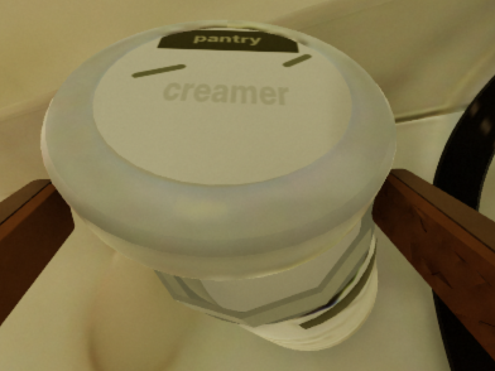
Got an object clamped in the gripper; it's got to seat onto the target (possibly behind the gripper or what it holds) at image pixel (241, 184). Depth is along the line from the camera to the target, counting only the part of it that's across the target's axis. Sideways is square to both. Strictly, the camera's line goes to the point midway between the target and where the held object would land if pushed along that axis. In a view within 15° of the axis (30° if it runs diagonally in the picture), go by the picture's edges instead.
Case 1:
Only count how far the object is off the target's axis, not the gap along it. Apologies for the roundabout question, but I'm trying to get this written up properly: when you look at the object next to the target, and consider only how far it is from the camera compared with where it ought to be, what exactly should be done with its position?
Move it closer to the camera
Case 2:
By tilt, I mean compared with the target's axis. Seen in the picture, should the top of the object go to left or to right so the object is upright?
left
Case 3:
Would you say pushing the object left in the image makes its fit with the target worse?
No
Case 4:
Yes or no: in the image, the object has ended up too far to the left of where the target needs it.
No
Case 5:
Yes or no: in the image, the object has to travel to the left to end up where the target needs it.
Yes
